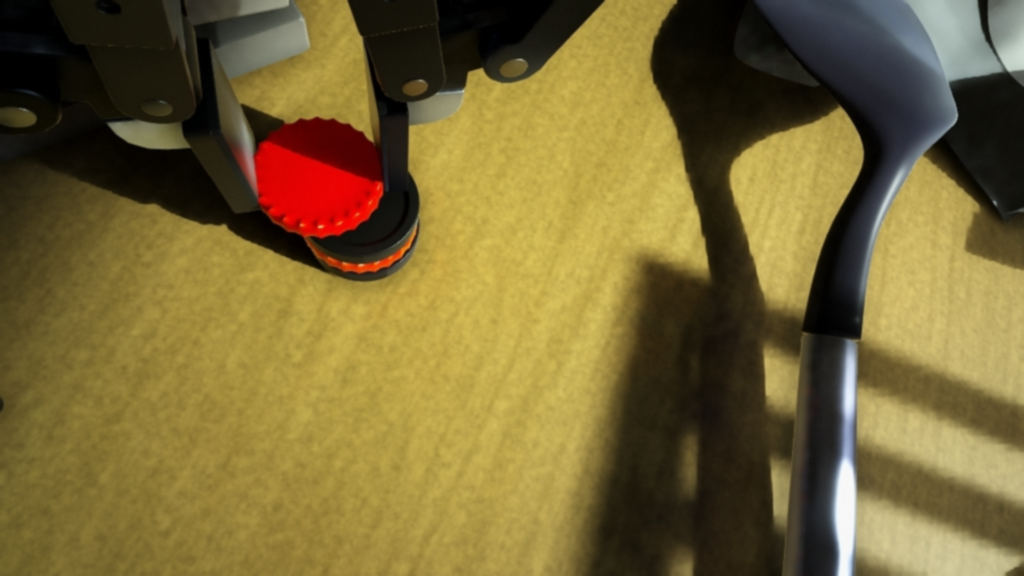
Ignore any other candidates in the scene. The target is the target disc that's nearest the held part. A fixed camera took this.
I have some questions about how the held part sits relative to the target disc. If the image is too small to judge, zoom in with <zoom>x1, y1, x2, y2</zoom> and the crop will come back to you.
<zoom>160, 0, 560, 400</zoom>
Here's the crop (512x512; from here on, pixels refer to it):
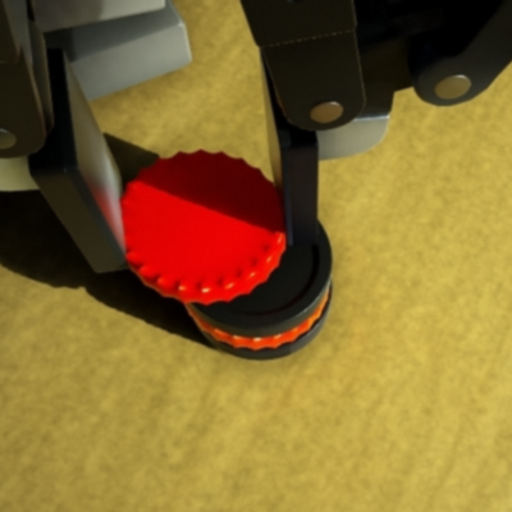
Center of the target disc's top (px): (254, 255)
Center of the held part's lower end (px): (206, 234)
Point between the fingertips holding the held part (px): (202, 212)
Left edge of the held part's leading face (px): (121, 245)
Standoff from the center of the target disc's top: 2.6 mm
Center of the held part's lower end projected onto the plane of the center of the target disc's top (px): (207, 240)

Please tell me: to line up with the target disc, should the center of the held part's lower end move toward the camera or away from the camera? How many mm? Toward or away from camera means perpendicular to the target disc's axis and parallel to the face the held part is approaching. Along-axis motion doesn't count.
4.7 mm toward

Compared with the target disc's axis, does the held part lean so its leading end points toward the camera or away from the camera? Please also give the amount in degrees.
4 degrees toward

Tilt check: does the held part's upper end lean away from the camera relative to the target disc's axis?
Yes
